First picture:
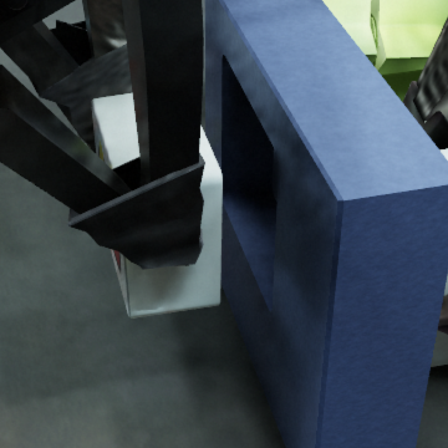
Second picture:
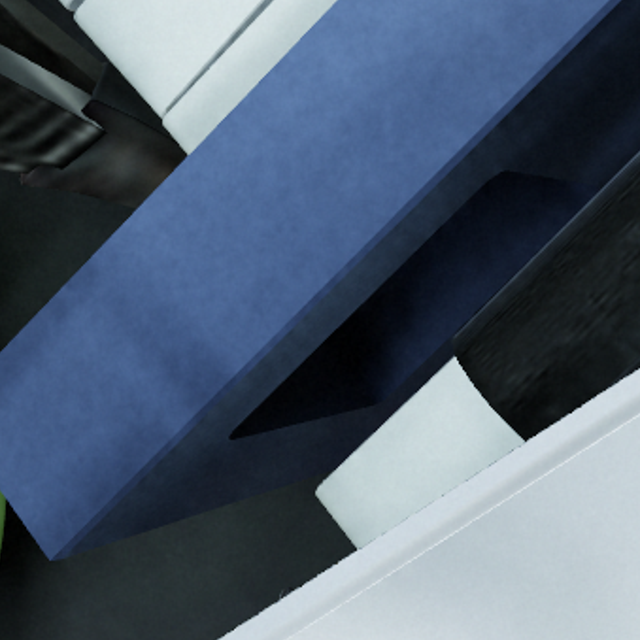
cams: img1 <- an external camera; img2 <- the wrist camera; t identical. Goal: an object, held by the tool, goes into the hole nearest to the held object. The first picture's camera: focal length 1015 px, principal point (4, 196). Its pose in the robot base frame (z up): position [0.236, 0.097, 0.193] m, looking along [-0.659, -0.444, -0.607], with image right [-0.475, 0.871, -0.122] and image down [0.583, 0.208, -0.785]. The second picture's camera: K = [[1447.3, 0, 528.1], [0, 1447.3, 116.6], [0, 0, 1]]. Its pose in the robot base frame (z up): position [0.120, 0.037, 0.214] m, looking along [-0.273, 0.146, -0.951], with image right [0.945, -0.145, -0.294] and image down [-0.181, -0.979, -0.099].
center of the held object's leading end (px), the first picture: (201, 193)
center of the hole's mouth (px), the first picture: (246, 181)
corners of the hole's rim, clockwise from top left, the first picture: (222, 50), (279, 154), (271, 316), (221, 201)
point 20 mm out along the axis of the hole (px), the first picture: (158, 194)
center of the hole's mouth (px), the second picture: (431, 302)
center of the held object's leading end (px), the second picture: (484, 370)
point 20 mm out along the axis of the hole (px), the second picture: (540, 431)
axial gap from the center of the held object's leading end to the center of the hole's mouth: 9.9 mm
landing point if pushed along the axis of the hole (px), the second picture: (432, 308)
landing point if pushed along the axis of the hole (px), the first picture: (244, 187)
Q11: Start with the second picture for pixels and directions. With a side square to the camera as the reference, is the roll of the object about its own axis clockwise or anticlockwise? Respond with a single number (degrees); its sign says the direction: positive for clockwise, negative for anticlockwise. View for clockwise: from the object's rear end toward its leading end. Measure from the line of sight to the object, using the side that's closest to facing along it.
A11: -18
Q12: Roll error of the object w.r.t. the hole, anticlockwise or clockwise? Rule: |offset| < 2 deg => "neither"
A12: neither
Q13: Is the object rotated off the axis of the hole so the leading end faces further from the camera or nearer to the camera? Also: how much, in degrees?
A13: further, 1 deg
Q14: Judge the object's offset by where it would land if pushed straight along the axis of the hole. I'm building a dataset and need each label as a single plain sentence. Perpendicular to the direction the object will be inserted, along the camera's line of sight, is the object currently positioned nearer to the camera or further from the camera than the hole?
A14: It is positioned further from the camera.
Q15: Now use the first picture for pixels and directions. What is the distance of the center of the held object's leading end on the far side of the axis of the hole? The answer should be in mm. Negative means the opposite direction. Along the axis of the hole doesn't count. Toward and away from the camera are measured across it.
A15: +2.7
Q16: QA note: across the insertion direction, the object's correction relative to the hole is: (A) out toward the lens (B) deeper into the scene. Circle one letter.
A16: A
